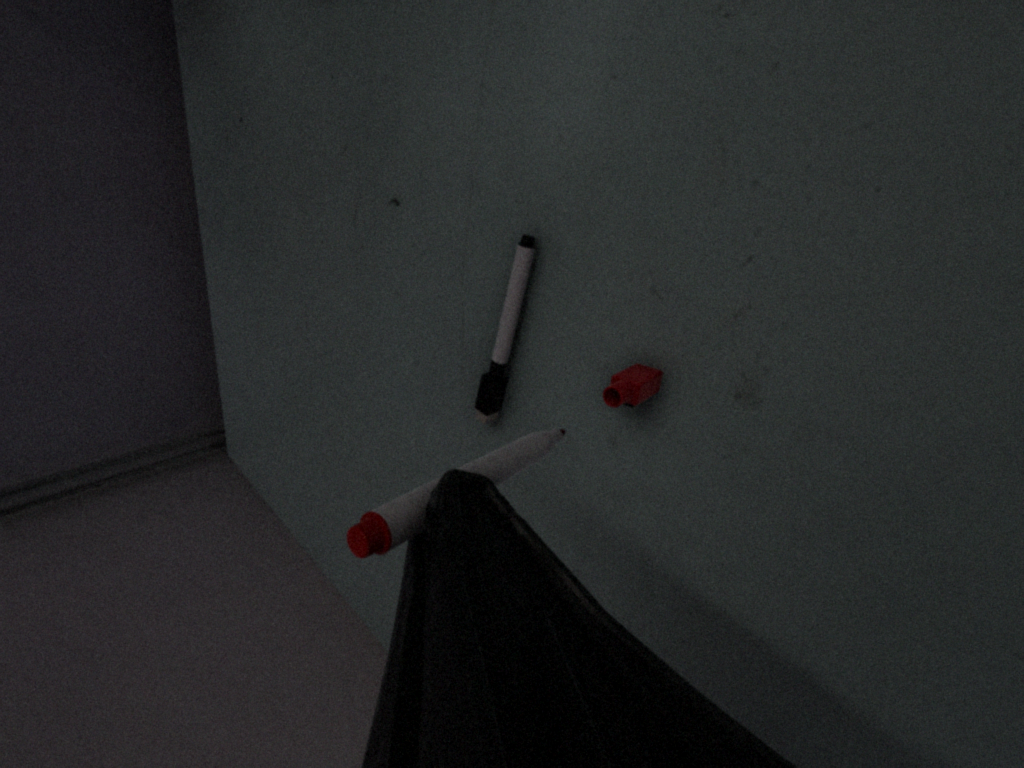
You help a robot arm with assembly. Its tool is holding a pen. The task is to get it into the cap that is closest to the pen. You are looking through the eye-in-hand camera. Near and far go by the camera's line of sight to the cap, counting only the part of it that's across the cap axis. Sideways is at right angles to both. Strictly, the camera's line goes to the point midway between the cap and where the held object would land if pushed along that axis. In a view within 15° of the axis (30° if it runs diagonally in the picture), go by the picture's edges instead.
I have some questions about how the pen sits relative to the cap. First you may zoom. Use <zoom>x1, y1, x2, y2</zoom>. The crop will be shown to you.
<zoom>480, 330, 670, 520</zoom>
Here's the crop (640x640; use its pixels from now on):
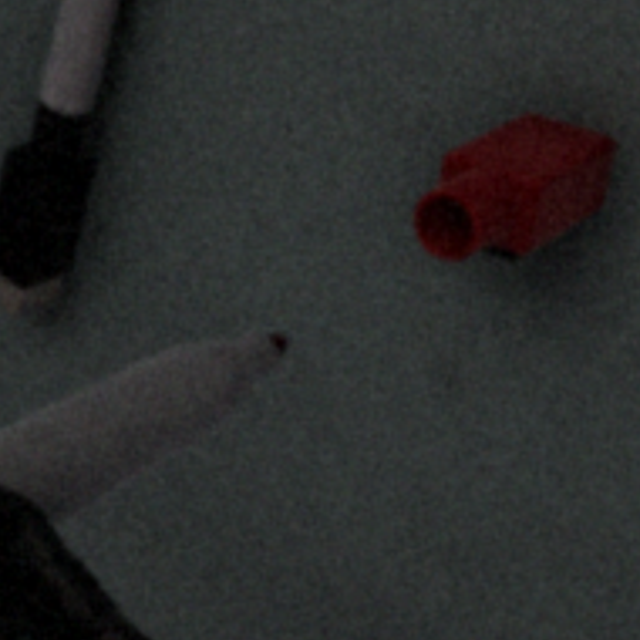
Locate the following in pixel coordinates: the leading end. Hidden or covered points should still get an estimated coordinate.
(281, 342)
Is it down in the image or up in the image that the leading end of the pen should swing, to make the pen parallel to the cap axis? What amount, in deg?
1.0° up
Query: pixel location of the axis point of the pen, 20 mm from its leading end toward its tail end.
(184, 394)
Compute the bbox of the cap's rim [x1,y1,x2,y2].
[419, 196, 473, 254]
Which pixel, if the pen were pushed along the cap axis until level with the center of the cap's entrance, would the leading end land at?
(452, 243)
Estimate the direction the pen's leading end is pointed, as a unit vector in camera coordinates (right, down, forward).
[0.55, -0.17, 0.82]
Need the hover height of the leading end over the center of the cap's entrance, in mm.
37.0
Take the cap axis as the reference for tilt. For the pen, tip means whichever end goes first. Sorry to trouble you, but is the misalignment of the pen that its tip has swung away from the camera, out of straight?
Yes
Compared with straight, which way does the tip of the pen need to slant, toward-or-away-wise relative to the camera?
Toward the camera
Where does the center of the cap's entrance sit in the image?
(445, 225)
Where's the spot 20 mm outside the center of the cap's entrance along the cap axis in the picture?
(359, 274)
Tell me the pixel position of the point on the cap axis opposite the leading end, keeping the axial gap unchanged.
(274, 321)
